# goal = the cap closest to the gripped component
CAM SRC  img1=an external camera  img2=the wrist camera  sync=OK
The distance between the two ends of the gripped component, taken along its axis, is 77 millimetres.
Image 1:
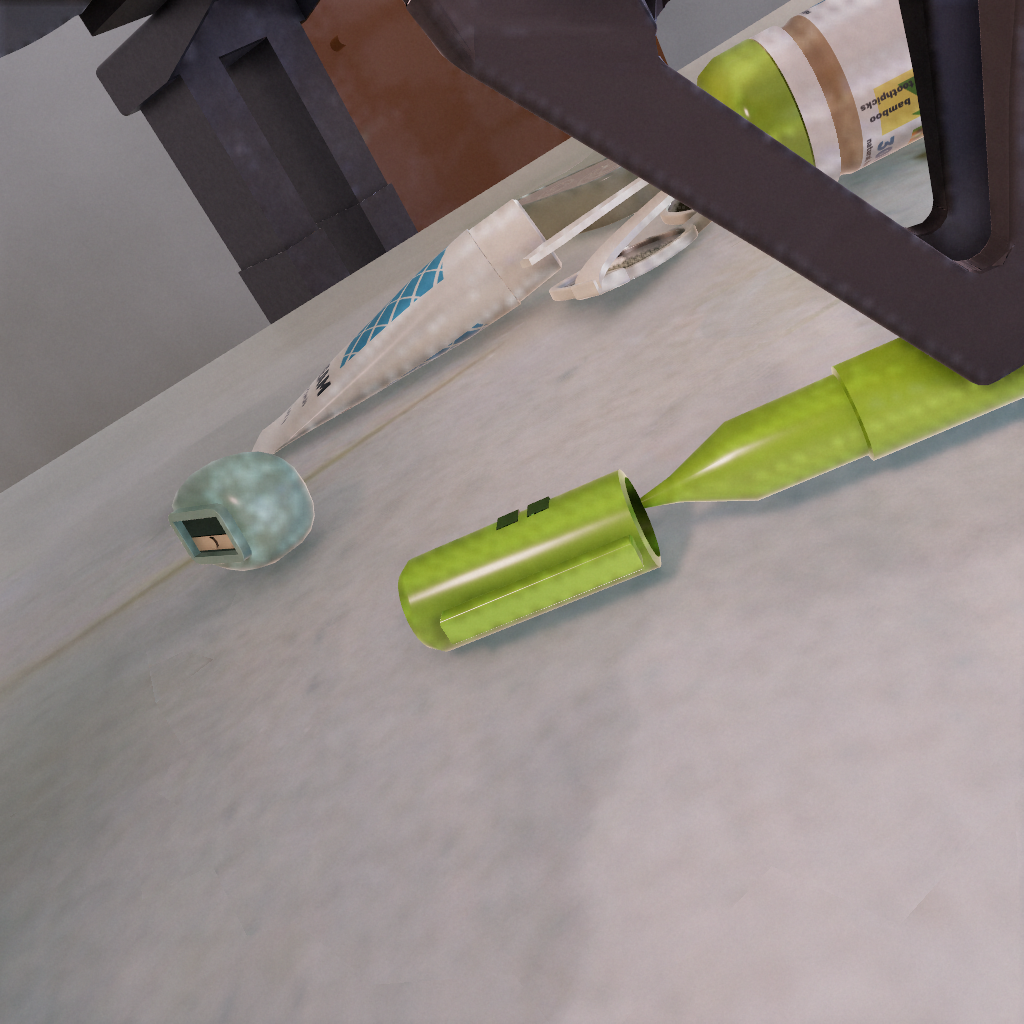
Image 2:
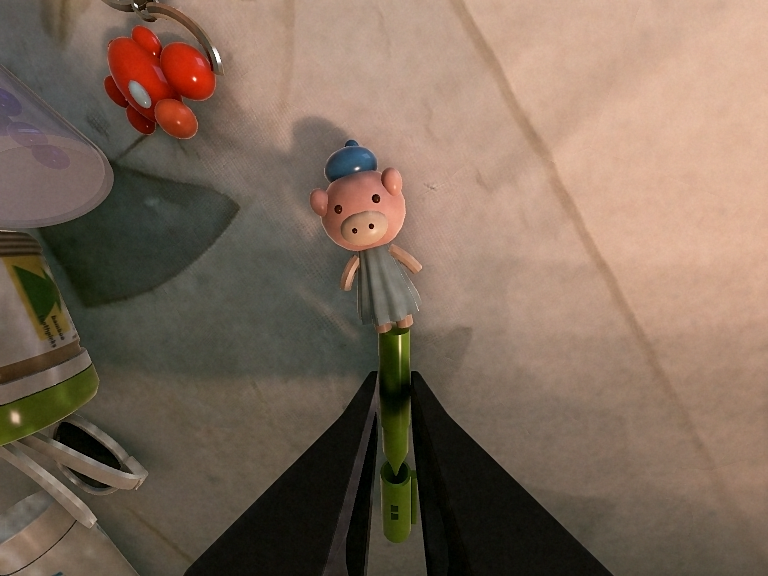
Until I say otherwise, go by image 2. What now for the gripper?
It's lined up and straight, so push it straight in.
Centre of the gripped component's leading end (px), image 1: (642, 503)
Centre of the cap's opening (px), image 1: (642, 516)
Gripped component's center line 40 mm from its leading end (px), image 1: (918, 385)
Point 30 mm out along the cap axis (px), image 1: (843, 433)
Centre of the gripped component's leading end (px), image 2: (395, 474)
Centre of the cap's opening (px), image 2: (395, 471)
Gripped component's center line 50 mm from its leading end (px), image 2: (394, 383)
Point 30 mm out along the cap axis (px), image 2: (394, 420)
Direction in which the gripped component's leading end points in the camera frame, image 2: [0.02, 0.97, 0.23]
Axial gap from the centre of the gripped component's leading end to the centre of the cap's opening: 0.9 mm
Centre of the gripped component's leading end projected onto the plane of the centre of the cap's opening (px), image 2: (395, 475)
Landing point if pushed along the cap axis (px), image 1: (636, 505)
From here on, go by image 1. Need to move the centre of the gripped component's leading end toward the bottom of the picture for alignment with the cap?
Yes
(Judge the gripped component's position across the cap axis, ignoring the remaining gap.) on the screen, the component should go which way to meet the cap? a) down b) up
a
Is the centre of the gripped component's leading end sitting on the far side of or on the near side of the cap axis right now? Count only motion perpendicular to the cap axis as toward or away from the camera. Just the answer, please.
Near side
